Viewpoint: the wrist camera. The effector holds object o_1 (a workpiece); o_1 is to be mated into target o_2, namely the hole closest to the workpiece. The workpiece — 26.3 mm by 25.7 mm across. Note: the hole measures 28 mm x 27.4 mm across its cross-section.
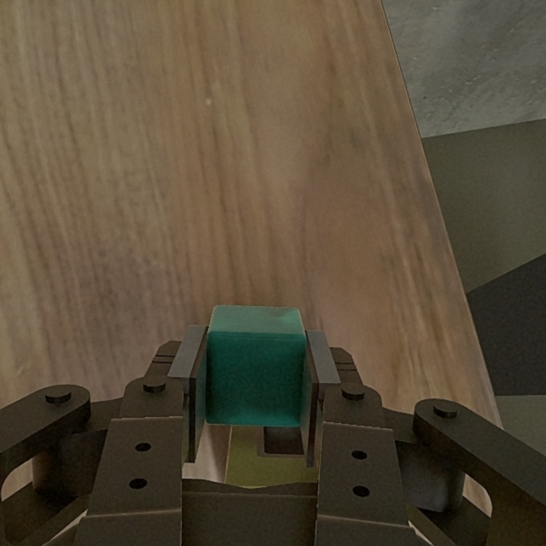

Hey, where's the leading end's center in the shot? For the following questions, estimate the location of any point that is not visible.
(253, 405)
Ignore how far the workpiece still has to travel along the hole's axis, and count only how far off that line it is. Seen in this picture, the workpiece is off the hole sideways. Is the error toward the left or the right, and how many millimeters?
Toward the left, 17 mm
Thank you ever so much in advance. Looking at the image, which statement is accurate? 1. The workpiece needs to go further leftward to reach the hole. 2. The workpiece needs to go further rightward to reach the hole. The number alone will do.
2
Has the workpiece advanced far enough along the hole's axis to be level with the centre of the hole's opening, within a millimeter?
No
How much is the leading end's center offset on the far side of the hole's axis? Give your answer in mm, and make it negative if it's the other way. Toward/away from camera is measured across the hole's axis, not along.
1
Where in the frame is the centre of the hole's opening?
(311, 433)
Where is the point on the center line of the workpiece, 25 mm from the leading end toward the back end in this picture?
(256, 324)
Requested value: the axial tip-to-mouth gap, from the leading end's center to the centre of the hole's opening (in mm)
7 mm
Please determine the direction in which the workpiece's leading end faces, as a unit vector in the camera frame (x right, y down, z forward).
[-0.05, 0.97, 0.24]
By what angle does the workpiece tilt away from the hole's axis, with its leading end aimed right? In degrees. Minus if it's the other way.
-0.7
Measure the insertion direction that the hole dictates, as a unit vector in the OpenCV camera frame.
[-0.04, 0.99, 0.13]
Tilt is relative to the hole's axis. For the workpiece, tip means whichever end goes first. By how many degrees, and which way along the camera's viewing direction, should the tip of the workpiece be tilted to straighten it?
6.1° toward the camera
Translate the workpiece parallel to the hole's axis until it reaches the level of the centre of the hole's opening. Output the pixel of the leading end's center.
(252, 428)
